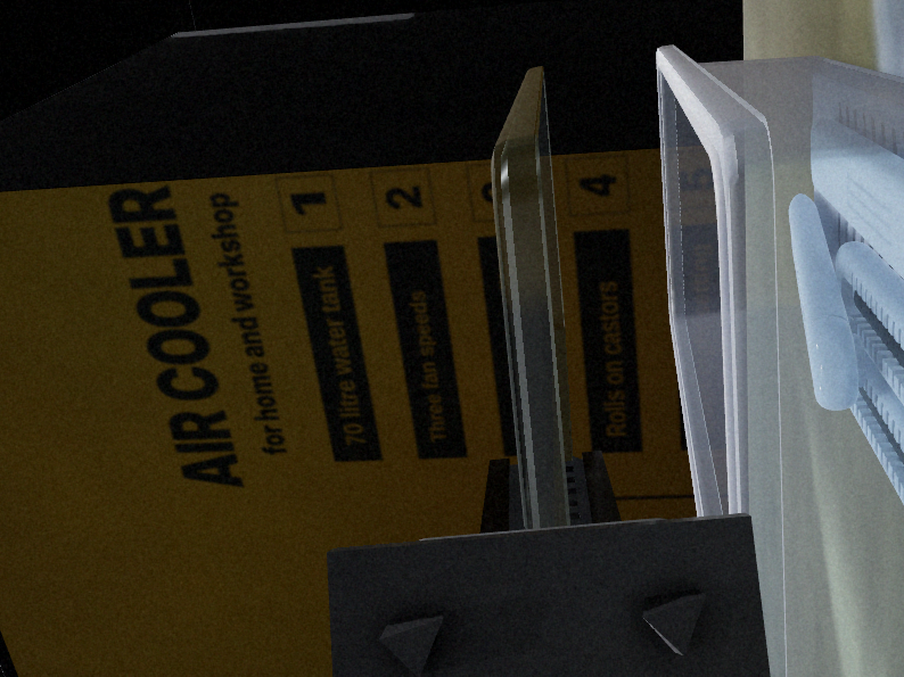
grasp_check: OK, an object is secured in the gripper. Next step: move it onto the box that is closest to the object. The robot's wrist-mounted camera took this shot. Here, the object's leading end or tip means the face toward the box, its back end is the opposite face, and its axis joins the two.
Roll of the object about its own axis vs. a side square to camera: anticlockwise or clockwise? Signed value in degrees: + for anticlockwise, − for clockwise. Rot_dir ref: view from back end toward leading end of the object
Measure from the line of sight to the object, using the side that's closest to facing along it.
-14.5

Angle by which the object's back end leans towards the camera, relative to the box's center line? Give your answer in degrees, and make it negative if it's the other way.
4.2

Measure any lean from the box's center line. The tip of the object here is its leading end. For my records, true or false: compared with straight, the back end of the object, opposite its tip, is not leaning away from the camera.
True

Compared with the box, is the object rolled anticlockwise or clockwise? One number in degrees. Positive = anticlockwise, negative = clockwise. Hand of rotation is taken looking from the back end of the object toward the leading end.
0.7

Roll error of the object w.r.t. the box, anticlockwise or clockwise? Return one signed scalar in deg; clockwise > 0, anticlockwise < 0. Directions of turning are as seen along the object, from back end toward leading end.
-0.7

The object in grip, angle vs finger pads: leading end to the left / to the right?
Right

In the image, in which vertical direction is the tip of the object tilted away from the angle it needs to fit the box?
Up
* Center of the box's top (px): [680, 277]
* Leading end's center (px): [558, 281]
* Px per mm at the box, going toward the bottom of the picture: 3.5
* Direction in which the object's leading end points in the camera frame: [1.00, -0.08, -0.04]
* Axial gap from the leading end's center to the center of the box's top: 35.7 mm
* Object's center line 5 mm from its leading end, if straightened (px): [541, 282]
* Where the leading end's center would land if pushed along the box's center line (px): [680, 274]
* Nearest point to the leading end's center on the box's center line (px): [558, 283]
